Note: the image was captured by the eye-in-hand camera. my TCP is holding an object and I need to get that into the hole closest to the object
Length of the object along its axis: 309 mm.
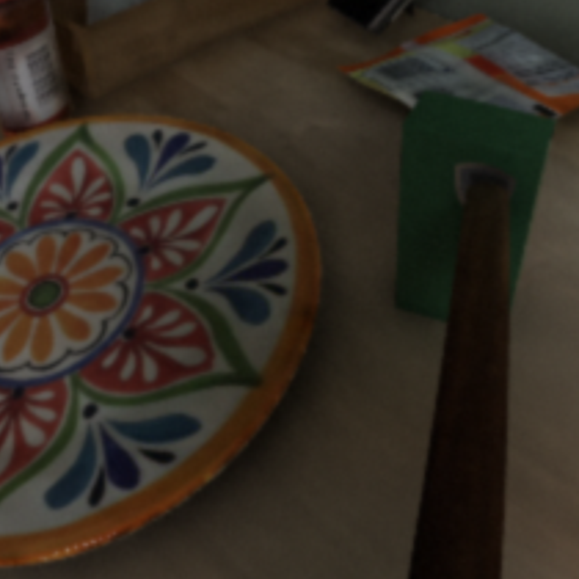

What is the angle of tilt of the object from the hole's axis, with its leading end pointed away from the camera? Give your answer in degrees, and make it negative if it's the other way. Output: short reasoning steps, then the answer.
Leading end at (486, 198)
50 mm back along its center line: (479, 283)
If it were straight, that would be at (444, 301)
The difference has a component of 25.3 px toward the camera
At about 2.32 px/mm, that's 25.3 / 2.32 = 10.9 mm
Its tail end leans asin(10.9 / 50) = 13° that way, so its leading end points away from the camera
So: 13
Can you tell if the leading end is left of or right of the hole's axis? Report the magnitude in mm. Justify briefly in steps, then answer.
Leading end at (486, 198), hole at (483, 187)
Gap along the axis ≈ 2.7 mm
Pushed straight in, it lands at (488, 193)
Its miss has a component of 6.9 px right
Scale that way ≈ 2.88 px/mm
Offset = 6.9 / 2.88 = 2.4 mm
So: 2.4 mm right
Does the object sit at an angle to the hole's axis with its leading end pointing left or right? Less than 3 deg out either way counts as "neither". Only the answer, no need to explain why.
left
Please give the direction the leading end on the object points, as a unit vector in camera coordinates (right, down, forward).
[0.09, -0.53, 0.84]
